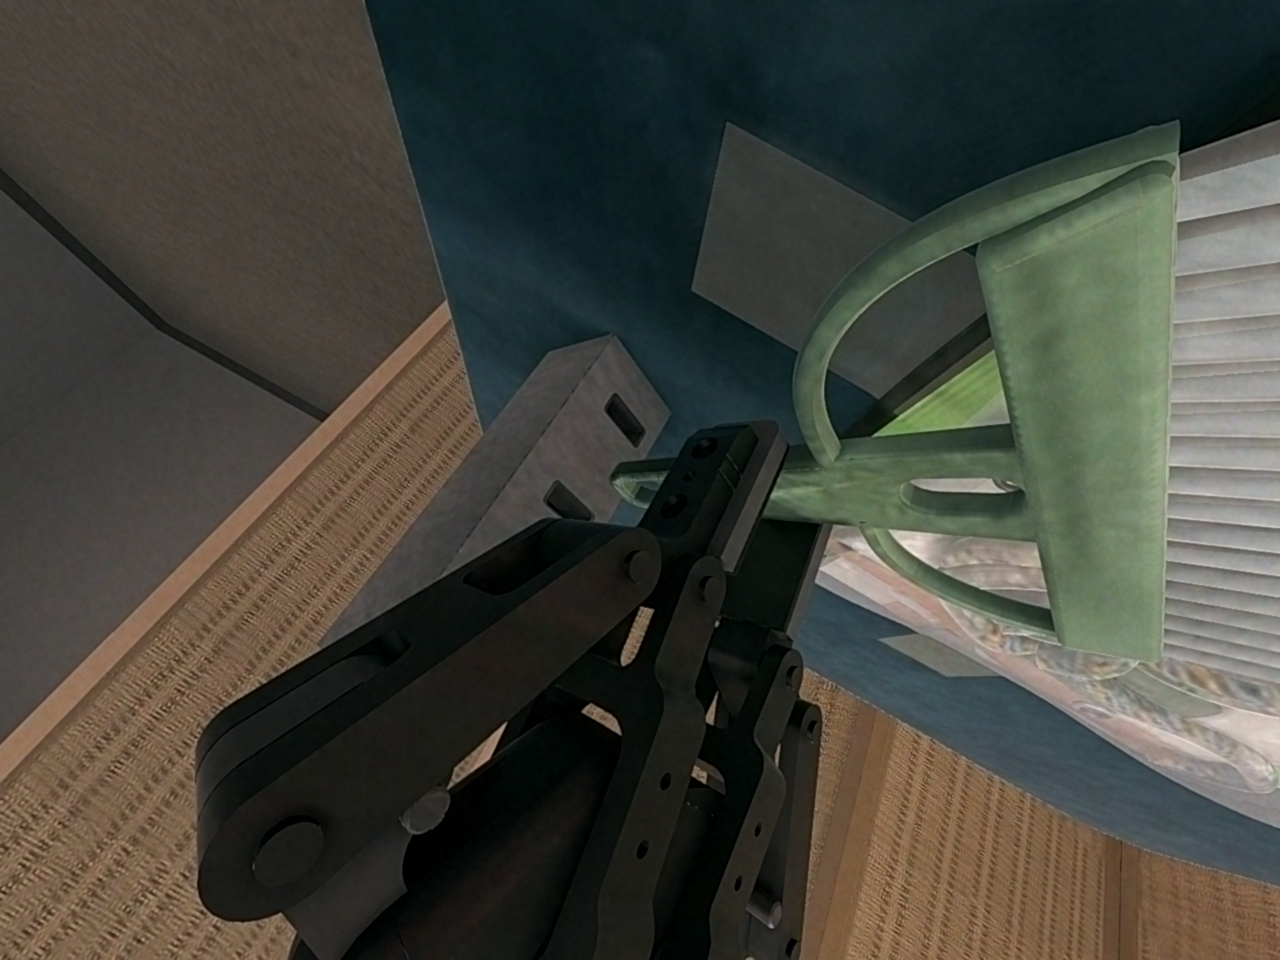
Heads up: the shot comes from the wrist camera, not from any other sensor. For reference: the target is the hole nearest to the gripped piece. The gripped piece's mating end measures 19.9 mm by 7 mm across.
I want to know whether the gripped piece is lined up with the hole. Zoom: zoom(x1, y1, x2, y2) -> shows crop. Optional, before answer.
zoom(470, 420, 660, 610)
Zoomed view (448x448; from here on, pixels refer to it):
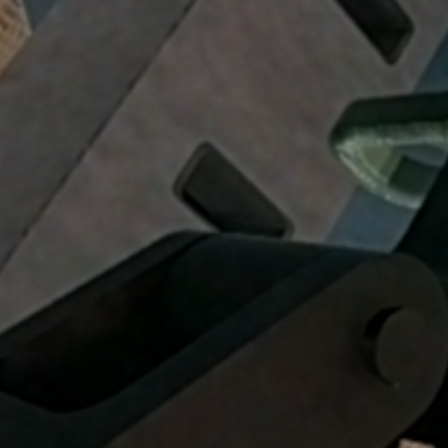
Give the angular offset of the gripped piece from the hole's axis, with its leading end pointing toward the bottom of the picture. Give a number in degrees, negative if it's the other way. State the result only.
1
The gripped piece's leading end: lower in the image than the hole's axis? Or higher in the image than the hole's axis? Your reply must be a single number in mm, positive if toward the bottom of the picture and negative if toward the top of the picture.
-10.7
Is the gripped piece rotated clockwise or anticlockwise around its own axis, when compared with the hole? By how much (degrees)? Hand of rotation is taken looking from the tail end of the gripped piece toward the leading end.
0°
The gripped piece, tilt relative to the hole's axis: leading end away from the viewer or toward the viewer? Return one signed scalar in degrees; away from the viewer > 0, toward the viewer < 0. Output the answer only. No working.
1
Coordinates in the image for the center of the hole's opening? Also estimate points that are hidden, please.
[236, 209]
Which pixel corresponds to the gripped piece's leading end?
[350, 151]
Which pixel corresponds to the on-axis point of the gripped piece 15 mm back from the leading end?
[423, 153]
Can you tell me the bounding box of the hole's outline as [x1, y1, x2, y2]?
[176, 145, 290, 271]
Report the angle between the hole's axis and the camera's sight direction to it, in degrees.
37°
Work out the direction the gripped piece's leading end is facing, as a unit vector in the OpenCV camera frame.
[-0.70, -0.01, 0.71]
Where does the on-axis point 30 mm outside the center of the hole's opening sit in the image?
[360, 225]
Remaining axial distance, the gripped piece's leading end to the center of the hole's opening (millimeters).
27.4 mm
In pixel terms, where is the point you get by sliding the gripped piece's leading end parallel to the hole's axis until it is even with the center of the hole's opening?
[238, 145]
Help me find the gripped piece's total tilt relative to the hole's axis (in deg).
1°
